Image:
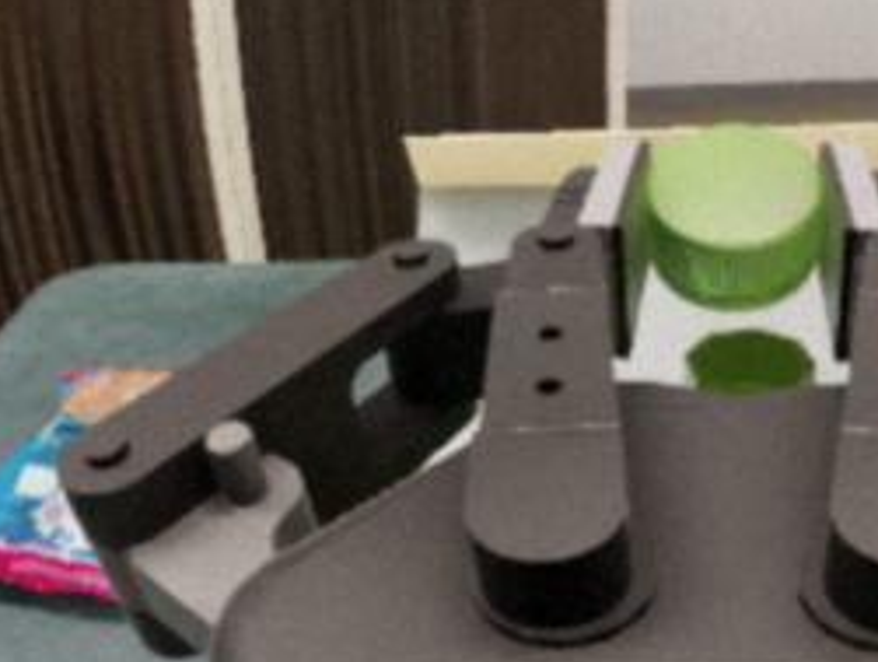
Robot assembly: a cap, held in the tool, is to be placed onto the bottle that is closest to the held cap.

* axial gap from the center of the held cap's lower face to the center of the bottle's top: 23.8 mm
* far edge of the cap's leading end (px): (736, 182)

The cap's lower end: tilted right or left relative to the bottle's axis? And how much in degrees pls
right, 1°
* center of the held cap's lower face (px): (733, 243)
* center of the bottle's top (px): (750, 360)
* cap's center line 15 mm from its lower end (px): (734, 184)
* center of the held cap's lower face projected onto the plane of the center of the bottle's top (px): (729, 359)

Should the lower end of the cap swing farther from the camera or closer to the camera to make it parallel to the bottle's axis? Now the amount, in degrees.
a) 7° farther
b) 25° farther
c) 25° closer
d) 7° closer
c

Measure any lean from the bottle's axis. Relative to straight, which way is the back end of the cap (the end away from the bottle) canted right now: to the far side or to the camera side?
Camera side
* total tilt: 25°
